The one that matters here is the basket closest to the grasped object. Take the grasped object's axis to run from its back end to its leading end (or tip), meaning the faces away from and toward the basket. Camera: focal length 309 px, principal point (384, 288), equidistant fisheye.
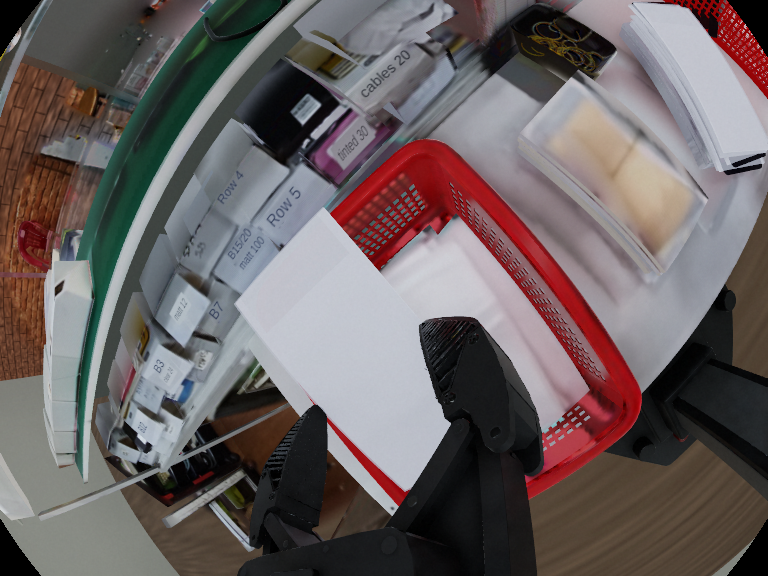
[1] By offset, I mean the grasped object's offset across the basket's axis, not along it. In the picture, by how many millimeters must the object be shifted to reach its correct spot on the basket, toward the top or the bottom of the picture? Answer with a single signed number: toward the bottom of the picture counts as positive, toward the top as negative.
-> -3.4 mm
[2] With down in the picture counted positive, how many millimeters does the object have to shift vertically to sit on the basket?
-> -3.4 mm
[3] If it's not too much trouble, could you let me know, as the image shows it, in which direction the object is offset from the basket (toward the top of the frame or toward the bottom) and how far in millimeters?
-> Toward the bottom of the frame, 3.4 mm
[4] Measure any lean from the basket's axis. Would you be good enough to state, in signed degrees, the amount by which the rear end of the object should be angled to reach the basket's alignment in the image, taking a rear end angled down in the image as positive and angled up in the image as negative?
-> -8°
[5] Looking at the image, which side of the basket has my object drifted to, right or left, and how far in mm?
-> Left, 39.1 mm
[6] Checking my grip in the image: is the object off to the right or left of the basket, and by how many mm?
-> Left, 39.1 mm
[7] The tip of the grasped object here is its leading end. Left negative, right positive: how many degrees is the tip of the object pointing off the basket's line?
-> -8°
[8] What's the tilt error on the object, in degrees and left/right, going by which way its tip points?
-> 8° left
